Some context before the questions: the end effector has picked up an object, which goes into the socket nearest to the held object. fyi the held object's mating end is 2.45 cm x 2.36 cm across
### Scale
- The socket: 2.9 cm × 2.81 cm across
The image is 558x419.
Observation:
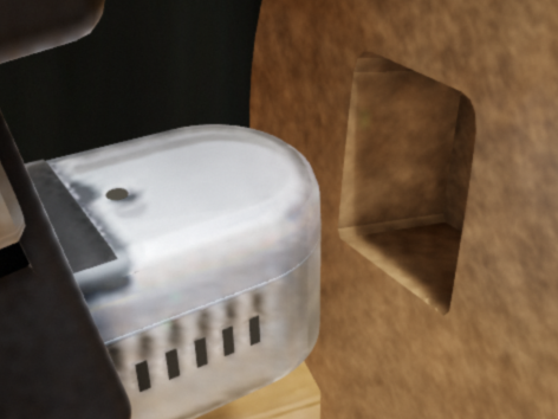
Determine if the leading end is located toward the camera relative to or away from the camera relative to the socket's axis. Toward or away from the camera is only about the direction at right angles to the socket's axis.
Away

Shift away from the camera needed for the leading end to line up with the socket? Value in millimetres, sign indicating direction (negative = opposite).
-2.0
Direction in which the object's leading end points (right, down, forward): [0.75, -0.31, 0.58]
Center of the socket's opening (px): (400, 177)
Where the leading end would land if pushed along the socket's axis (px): (396, 214)
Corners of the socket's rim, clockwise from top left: (355, 44), (482, 101), (448, 319), (336, 235)
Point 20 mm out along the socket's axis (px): (261, 192)

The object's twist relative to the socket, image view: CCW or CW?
CW

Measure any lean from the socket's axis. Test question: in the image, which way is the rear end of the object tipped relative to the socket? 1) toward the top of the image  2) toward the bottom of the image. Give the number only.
2

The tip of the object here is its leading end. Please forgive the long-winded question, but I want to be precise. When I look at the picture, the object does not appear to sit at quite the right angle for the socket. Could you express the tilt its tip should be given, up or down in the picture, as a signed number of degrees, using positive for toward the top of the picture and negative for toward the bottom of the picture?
-10°
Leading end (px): (306, 227)

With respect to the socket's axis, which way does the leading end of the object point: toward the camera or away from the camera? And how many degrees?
3° toward
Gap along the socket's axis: 13.7 mm
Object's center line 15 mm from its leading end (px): (192, 267)
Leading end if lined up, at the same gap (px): (308, 187)
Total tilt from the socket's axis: 11°
